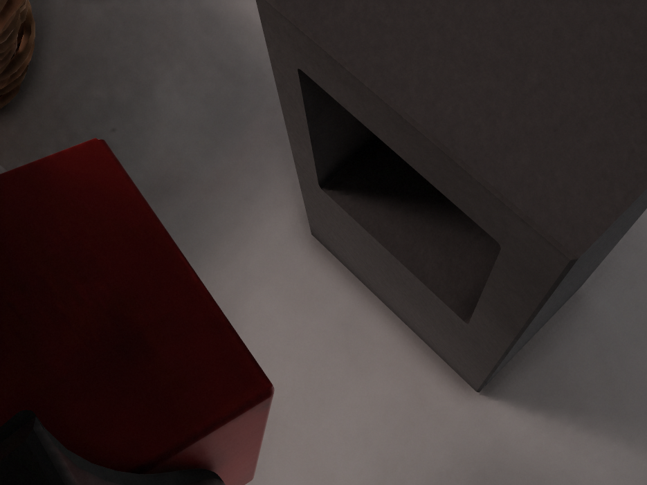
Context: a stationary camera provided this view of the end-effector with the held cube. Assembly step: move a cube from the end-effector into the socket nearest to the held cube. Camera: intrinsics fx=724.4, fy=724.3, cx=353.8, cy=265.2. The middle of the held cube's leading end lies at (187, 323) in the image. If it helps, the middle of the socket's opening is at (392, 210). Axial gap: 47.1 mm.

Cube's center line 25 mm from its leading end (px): (47, 399)
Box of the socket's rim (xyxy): [297, 66, 502, 325]
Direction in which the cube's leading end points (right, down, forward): [0.79, -0.45, 0.42]
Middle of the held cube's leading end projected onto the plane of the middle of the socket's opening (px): (379, 151)

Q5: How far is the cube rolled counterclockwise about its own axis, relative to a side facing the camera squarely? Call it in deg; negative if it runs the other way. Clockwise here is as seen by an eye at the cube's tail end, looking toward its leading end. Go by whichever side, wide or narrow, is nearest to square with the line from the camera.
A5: 22

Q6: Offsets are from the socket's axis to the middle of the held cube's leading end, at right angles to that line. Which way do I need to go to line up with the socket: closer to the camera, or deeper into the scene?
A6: Deeper into the scene.

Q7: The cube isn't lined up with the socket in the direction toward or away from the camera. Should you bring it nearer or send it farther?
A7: Farther

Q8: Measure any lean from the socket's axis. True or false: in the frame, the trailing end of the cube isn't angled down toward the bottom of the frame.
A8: True

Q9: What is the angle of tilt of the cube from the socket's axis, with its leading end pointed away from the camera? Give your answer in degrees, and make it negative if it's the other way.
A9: 12
